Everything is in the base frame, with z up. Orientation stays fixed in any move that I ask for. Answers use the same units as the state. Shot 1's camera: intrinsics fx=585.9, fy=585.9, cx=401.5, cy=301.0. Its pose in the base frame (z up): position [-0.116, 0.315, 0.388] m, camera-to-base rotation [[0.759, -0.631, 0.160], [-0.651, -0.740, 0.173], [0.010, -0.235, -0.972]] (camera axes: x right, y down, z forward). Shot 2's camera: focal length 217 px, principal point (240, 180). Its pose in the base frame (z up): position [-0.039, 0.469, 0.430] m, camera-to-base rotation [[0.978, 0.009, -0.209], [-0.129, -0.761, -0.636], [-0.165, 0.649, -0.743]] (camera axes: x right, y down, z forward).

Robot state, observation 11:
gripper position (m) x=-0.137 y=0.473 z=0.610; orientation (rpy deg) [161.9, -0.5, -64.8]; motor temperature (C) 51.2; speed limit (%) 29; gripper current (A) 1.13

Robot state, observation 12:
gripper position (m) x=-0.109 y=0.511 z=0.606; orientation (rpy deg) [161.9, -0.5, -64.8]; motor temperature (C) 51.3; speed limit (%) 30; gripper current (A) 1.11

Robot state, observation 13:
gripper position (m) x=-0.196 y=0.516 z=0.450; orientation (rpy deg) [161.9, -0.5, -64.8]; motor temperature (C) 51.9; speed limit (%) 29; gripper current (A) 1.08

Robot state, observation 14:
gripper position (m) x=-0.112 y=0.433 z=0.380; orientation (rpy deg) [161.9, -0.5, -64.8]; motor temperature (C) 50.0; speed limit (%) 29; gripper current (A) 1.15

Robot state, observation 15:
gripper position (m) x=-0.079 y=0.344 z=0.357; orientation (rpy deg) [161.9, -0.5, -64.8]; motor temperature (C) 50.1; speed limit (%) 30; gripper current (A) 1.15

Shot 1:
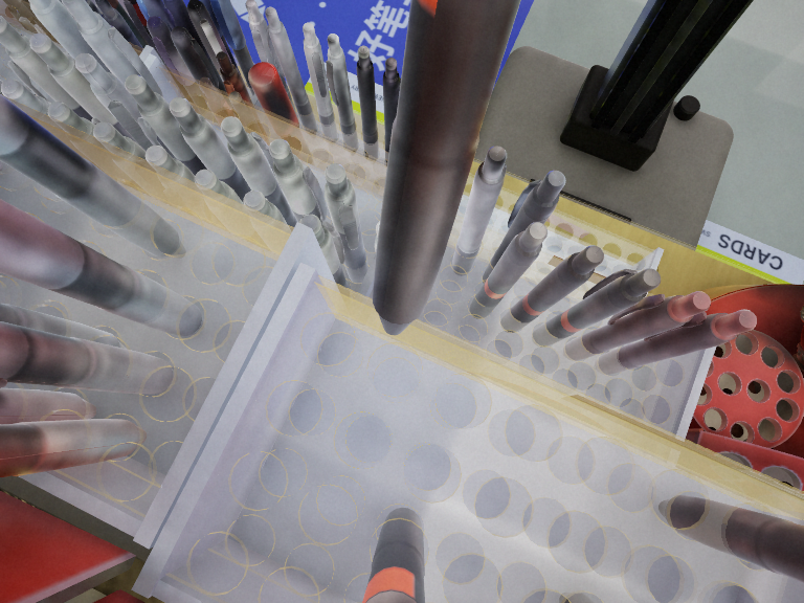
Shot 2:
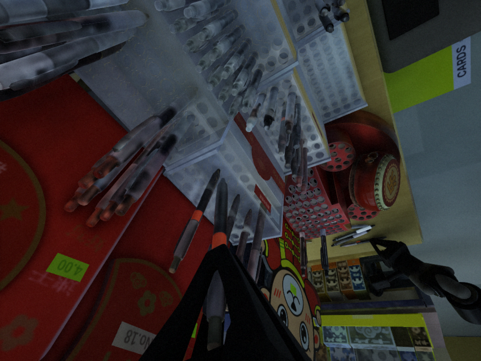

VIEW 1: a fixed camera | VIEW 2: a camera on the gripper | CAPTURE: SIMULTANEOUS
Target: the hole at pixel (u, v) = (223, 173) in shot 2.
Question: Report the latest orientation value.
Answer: [161.9, -0.5, -64.8]
